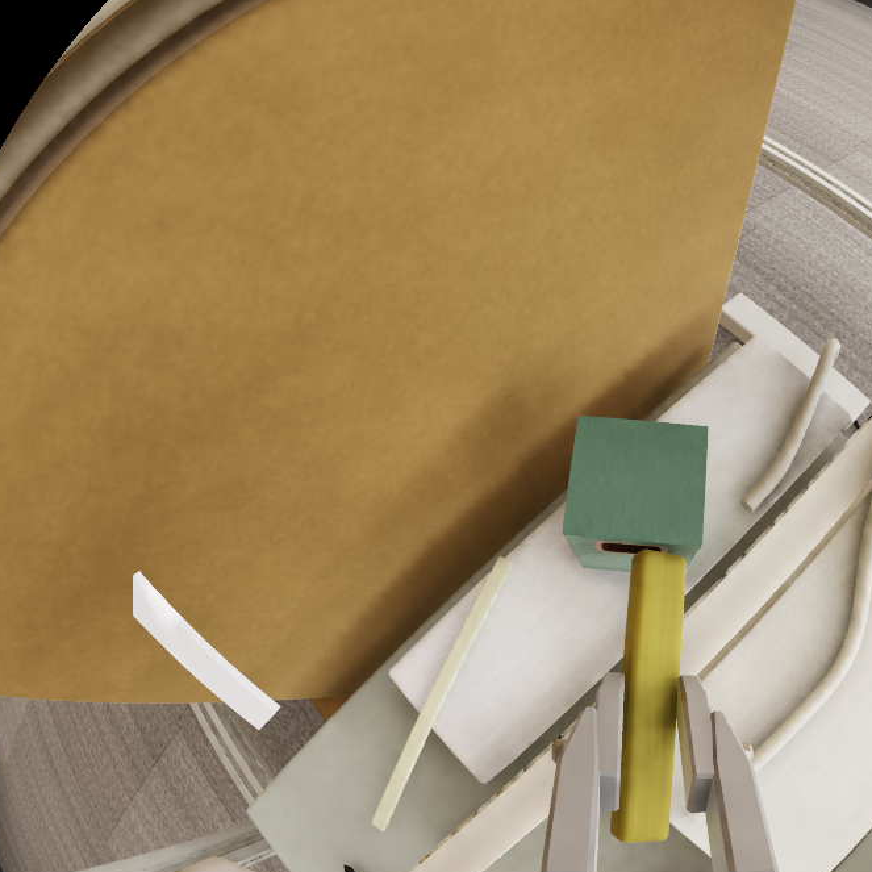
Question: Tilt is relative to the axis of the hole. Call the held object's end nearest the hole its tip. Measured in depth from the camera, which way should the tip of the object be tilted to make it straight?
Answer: Toward the camera

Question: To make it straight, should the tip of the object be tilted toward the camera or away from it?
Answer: The tip should be tilted 5° toward the camera.

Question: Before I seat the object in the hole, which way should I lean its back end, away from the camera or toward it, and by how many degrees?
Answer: Away from the camera, by 5 degrees.

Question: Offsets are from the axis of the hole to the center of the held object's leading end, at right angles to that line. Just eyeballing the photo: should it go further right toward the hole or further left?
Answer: It should go further left.
